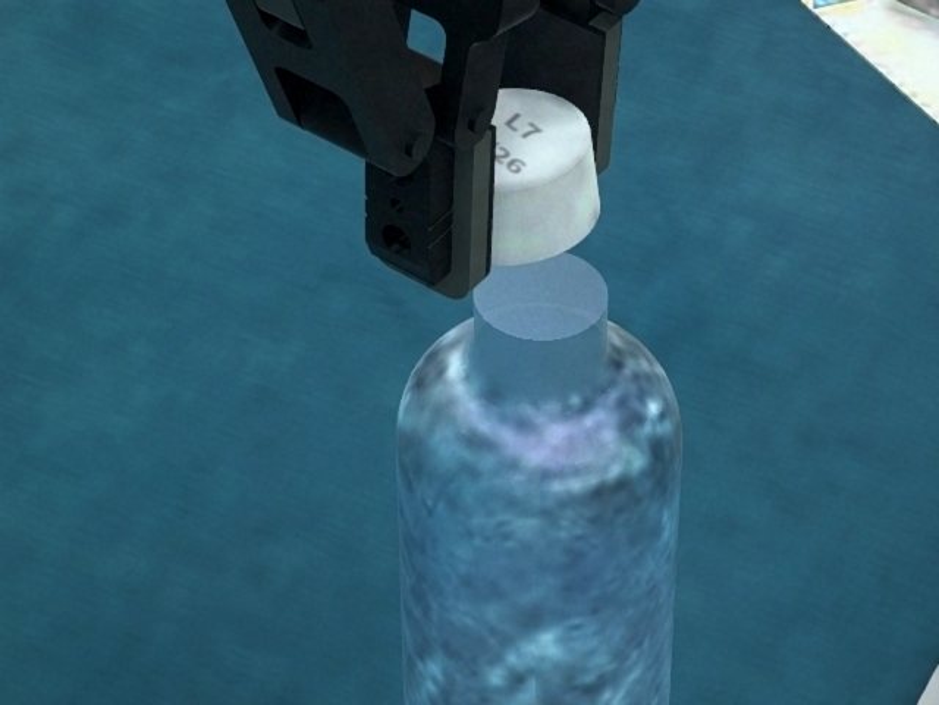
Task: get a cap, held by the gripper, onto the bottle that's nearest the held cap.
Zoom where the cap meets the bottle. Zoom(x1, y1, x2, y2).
zoom(270, 0, 770, 500)
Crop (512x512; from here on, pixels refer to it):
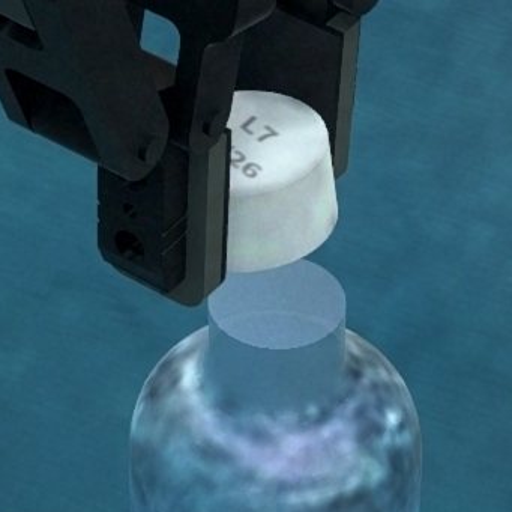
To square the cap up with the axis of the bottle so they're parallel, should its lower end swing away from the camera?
yes
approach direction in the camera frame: [-0.01, 0.72, 0.69]
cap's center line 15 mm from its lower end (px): (240, 150)
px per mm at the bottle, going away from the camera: 3.6
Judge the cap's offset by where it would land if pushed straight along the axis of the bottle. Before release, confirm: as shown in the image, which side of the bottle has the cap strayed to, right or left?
Left
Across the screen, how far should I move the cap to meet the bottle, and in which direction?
5.6 mm to the right
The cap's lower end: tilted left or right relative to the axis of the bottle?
right
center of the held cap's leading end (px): (248, 219)
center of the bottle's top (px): (276, 301)
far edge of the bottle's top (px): (277, 254)
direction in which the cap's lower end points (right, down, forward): [0.10, 0.78, 0.62]
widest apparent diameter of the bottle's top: 139 px
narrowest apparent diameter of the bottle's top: 93 px
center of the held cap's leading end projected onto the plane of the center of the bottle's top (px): (245, 350)
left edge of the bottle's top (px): (206, 299)
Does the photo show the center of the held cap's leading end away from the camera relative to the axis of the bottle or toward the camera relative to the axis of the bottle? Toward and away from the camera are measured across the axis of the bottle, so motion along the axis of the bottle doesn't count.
toward
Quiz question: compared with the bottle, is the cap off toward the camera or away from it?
Toward it
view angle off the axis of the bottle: 47°
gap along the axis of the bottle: 32.3 mm
